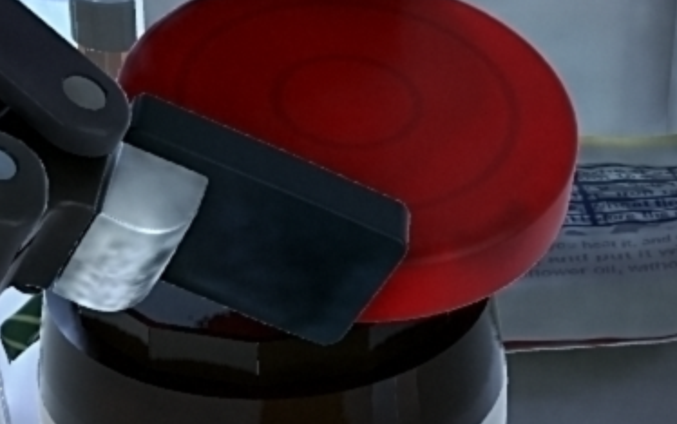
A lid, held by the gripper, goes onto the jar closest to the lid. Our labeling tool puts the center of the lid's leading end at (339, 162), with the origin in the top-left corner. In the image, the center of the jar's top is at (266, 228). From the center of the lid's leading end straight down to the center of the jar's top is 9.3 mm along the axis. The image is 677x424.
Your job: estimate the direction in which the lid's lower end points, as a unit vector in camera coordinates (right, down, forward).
[-0.06, 0.74, 0.67]
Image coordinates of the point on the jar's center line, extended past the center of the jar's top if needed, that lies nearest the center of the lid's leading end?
(264, 170)
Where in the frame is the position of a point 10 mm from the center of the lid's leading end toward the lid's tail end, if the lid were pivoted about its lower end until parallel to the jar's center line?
(338, 99)
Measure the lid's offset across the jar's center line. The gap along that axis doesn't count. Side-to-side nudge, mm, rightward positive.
-10.3 mm
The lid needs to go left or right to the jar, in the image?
Left
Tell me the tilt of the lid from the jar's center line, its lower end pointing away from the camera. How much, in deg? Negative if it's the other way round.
11
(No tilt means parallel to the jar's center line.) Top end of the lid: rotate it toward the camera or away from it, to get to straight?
Away
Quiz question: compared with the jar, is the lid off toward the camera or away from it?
Away from it
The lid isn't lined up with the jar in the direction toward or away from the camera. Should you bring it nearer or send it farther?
Nearer
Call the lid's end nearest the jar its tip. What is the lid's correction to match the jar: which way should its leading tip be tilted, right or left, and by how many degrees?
Right, 6 degrees
